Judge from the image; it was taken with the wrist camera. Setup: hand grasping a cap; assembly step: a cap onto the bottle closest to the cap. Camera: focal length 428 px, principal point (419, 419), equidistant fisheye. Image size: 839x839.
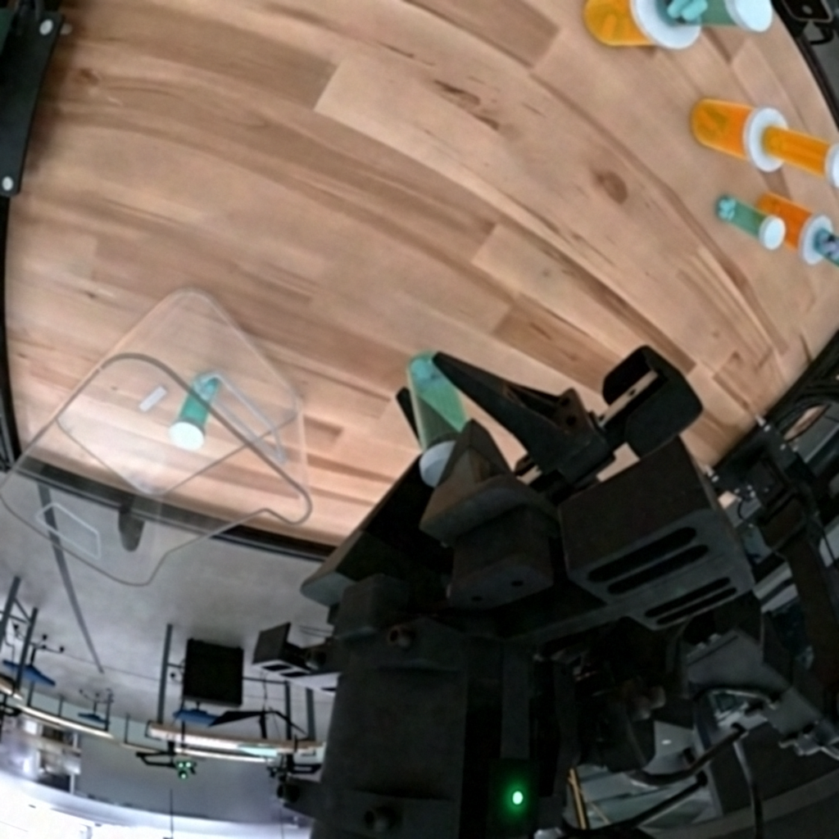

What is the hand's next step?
Swing the cap's rear end 3.9° to the right and 7.9° toward the viewer, pivoting on its leading end. Move the cap 2.5 mm toward the viewer. Then slide it straight on.
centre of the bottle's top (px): (450, 450)
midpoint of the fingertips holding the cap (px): (449, 440)
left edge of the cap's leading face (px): (420, 465)
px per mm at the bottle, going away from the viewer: 1.6
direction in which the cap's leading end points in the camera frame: [-0.11, -0.77, 0.63]
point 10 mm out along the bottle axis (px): (455, 468)
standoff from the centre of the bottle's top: 2.5 mm
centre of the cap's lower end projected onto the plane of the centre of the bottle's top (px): (450, 455)
